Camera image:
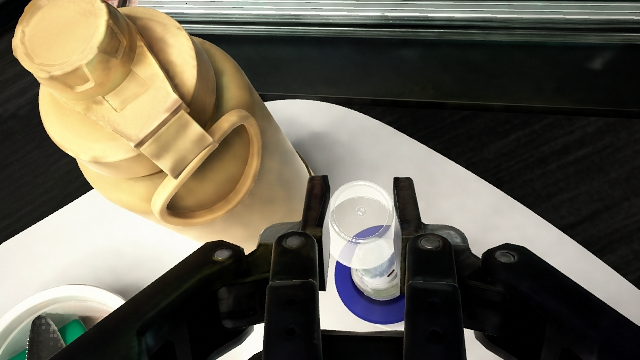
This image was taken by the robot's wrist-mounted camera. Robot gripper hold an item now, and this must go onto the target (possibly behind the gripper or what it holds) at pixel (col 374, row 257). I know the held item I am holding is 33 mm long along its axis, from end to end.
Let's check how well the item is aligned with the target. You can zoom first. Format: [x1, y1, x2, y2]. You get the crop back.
[300, 190, 440, 330]
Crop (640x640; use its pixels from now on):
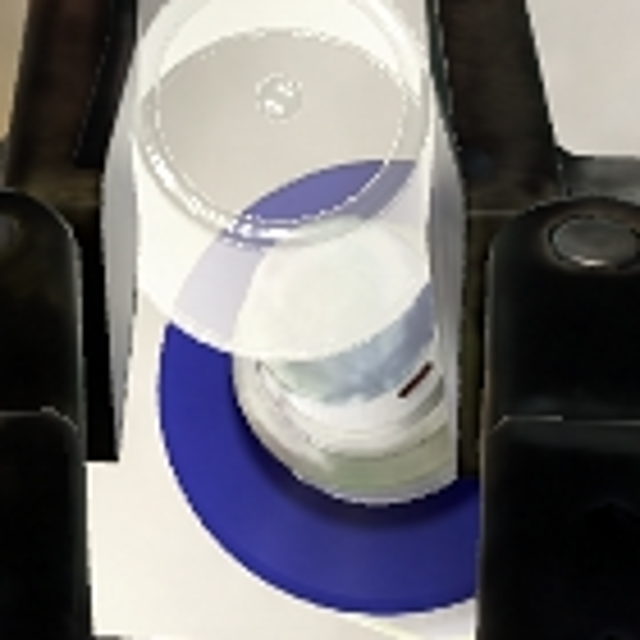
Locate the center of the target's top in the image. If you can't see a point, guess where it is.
(341, 309)
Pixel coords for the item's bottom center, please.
(280, 191)
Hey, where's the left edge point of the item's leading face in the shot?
(110, 194)
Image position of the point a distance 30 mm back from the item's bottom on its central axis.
(279, 106)
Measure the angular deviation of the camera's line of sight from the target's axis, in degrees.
10°
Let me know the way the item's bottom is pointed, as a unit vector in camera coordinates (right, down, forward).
[0.08, 0.29, 0.96]
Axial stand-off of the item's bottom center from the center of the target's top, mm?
Unclear from nearly end-on: roughly 21 to 45 mm. A side view would settle it.
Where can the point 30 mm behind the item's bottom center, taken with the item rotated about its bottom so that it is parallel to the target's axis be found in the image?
(234, 106)
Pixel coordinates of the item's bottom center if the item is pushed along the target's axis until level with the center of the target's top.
(315, 255)
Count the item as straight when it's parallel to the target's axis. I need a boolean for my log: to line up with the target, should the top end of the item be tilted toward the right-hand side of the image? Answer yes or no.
no
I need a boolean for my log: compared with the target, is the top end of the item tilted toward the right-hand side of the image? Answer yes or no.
yes
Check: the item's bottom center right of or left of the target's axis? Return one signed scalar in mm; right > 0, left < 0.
-2.2
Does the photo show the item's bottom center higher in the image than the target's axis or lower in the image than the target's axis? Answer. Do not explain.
higher
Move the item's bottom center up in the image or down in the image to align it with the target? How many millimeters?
down, 5.1 mm
